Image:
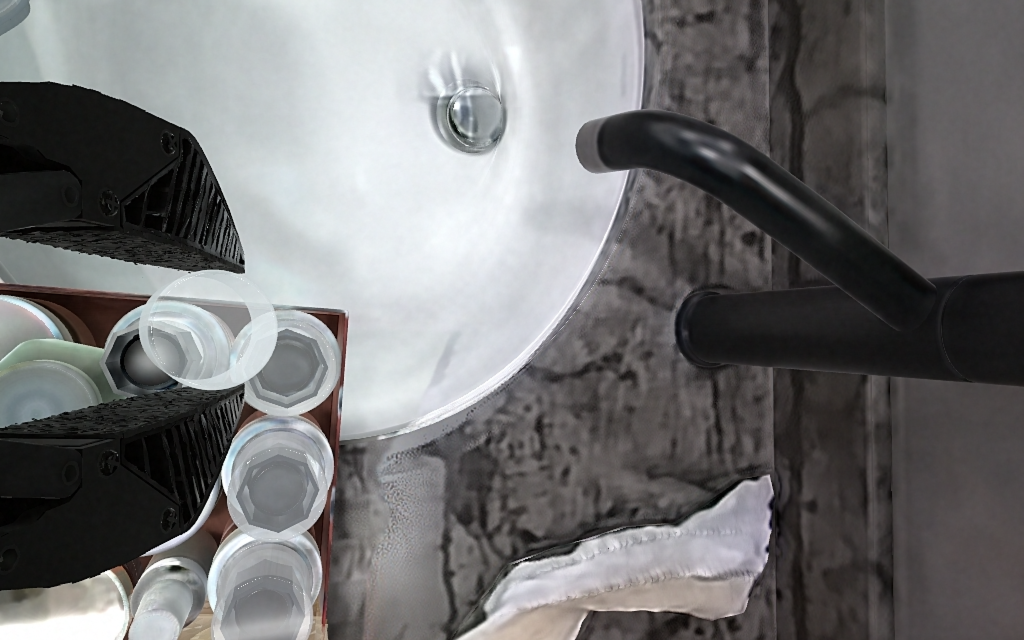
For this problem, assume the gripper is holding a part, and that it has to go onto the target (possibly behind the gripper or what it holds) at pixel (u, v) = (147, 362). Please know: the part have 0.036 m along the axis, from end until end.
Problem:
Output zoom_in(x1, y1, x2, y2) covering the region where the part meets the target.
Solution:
zoom_in(70, 110, 430, 470)
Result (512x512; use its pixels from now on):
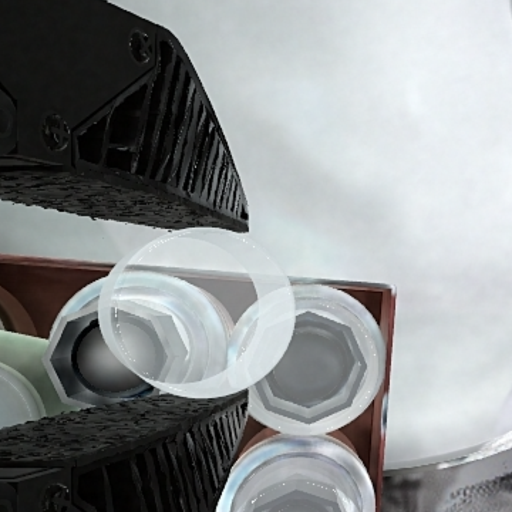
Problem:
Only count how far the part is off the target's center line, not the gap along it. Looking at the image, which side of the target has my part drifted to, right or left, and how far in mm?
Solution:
Right, 15.5 mm
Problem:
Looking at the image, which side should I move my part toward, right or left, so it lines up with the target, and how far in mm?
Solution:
Left, 15.5 mm
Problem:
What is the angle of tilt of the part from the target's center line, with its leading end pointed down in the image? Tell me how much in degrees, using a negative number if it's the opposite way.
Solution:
-1
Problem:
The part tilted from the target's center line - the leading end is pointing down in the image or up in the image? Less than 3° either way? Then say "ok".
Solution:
ok
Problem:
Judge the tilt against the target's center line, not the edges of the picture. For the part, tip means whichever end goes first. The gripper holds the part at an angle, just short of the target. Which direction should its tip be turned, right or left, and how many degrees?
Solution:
Right, 13 degrees
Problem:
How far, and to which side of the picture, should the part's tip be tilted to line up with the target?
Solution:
13° to the right
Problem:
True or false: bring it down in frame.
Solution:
True
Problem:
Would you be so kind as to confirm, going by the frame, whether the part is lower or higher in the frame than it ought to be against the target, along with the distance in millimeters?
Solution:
Higher, 10.5 mm
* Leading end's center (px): (181, 310)
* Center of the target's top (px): (109, 358)
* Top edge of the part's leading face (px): (182, 237)
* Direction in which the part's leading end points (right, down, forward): [-0.54, 0.00, 0.84]
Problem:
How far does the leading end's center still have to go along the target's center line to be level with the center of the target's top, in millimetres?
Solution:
Can't tell exactly when looking along the axis: about 0 to 22 mm. A look from the side would help.
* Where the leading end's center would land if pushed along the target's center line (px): (188, 310)
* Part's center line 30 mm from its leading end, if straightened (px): (161, 310)
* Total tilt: 13°
